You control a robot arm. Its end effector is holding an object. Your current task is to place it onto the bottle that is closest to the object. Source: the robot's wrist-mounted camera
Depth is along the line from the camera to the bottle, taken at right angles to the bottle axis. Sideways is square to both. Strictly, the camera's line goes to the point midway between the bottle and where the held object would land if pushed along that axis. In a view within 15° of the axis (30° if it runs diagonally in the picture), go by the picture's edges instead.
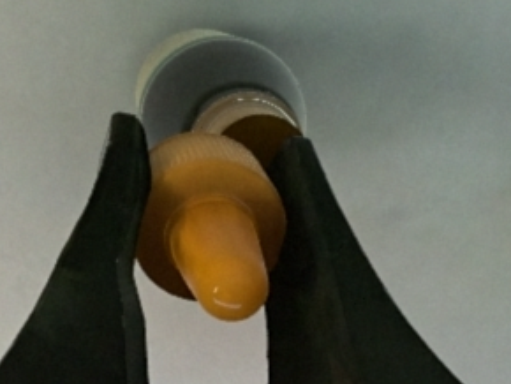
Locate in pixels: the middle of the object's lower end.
[196, 200]
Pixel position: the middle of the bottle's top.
[260, 165]
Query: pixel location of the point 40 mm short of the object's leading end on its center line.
[230, 284]
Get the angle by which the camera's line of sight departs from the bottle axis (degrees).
16°
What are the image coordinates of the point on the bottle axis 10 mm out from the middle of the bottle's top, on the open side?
[268, 174]
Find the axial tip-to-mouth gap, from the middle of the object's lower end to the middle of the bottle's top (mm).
19.4 mm
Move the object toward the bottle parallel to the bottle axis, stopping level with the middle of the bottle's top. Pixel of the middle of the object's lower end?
[188, 179]
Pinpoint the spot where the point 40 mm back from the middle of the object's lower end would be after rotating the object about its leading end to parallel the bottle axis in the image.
[221, 265]
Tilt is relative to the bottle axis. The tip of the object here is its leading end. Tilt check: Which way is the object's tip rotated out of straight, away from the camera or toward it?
The tip is rotated 5° toward the camera.
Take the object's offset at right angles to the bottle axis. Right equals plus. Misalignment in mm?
-16.5 mm
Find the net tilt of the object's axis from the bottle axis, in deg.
5°
